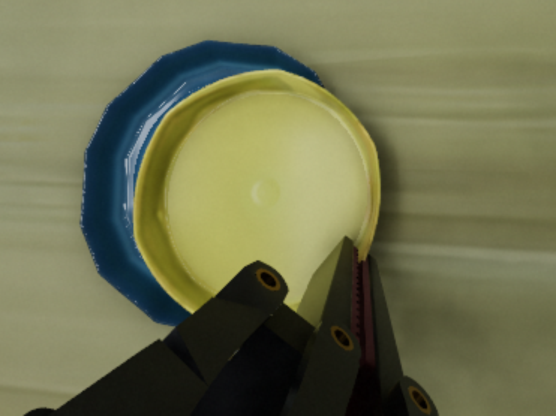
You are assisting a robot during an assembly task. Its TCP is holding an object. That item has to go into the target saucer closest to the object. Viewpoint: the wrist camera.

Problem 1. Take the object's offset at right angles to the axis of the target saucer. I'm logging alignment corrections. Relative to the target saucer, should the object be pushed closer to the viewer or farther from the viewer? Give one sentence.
It should be pushed farther from the viewer.
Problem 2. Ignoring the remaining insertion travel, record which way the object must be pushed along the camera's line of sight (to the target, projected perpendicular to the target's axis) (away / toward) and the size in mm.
Away, 28.4 mm
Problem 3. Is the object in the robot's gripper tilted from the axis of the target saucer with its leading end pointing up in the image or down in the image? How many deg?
up, 0.1°
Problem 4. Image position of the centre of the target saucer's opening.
(212, 174)
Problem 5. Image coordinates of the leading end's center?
(266, 192)
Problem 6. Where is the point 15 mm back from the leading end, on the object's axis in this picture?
(254, 192)
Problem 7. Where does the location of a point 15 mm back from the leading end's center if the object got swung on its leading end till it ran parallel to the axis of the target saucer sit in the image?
(254, 192)
